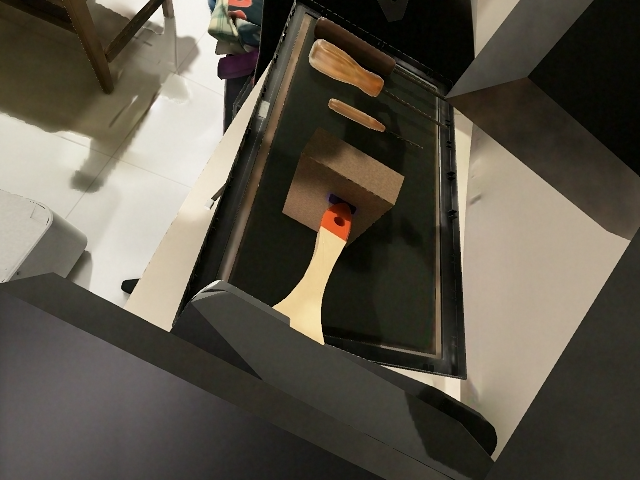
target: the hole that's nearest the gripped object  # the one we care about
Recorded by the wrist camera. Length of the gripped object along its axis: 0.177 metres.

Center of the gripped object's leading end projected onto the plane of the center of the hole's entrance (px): (345, 205)
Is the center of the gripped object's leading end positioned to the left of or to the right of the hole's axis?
Right
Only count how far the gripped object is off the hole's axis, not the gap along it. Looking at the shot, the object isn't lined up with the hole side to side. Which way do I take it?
Left
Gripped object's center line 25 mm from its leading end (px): (334, 227)
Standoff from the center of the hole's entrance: 1 mm
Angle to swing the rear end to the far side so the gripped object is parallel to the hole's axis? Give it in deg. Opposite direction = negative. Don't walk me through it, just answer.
13.1
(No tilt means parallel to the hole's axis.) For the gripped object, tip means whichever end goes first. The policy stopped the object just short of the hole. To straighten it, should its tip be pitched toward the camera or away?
Its tip should be pitched toward the camera.
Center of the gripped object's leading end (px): (345, 206)
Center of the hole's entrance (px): (342, 204)
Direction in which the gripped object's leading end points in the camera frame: [0.36, -0.69, 0.63]
